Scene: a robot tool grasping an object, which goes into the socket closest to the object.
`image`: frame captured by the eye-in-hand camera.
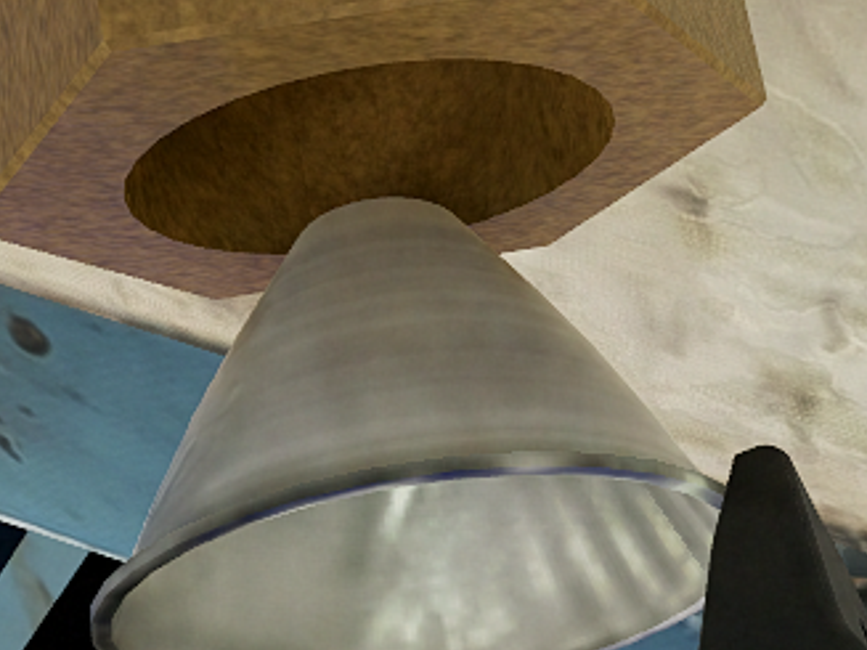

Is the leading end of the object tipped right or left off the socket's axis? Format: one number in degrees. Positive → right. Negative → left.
+1
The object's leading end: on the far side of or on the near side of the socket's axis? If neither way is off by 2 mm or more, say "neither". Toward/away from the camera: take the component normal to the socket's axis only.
Far side
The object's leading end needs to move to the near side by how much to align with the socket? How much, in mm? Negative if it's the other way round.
+10.8
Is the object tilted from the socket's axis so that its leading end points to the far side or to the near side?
Far side
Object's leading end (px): [379, 242]
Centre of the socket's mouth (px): [373, 168]
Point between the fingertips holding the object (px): [483, 604]
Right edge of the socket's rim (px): [614, 127]
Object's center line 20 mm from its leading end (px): [412, 467]
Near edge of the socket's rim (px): [356, 67]
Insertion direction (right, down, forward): [-0.18, -0.96, 0.21]
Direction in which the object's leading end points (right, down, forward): [-0.16, -0.90, 0.41]
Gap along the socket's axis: 2.3 mm
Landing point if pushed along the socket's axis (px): [374, 216]
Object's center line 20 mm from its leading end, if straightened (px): [421, 481]
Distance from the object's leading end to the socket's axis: 10.8 mm
